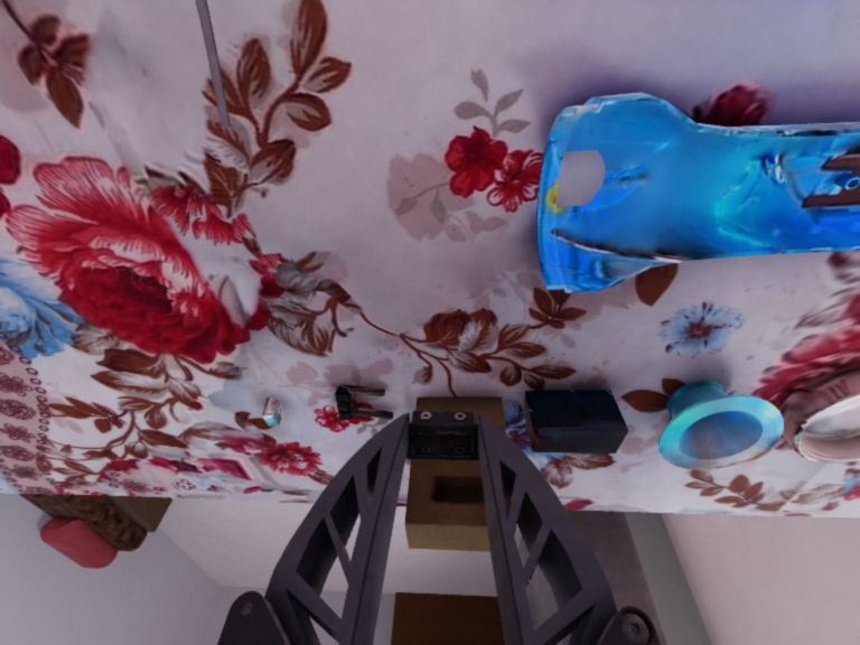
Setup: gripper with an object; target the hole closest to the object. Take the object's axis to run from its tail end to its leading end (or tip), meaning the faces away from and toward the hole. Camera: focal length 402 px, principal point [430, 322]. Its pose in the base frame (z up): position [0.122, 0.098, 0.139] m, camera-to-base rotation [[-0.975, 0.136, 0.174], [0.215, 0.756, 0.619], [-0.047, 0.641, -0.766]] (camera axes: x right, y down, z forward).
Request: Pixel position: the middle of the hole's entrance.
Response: [461, 489]
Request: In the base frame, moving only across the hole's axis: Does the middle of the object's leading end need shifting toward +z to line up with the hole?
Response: no
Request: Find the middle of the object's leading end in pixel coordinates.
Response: [443, 450]
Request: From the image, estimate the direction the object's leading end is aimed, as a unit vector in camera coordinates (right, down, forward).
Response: [0.02, 0.91, 0.42]
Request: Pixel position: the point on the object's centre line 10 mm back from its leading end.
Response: [442, 429]
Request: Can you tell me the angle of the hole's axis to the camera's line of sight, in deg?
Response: 28
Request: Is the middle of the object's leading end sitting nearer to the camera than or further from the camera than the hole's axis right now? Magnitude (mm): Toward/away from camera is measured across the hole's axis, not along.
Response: 4 mm nearer
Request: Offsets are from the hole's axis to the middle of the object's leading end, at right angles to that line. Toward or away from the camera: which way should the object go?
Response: Away from the camera
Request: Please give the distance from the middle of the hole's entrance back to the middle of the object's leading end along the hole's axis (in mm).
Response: 36
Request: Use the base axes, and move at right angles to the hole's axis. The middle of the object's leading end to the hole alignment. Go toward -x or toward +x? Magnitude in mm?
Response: 7 mm -x
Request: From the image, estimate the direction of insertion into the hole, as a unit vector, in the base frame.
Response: [0.18, 0.98, 0.00]
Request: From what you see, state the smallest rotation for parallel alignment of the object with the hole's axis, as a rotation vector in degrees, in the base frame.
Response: [-15, 3, 0]
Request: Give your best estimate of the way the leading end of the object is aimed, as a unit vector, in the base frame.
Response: [0.18, 0.95, 0.26]
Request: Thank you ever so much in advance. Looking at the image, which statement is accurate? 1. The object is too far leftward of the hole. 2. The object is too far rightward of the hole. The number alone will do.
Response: 1
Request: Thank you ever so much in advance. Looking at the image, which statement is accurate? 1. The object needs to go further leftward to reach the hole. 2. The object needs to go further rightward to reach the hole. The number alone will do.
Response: 2
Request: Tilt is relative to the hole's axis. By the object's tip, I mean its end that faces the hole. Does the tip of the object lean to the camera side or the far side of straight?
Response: It leans to the camera side, by 15°.
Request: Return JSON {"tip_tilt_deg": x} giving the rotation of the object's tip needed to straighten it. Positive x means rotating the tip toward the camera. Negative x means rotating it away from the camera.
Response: {"tip_tilt_deg": -15}
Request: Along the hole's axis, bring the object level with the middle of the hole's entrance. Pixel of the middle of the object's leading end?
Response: [444, 499]
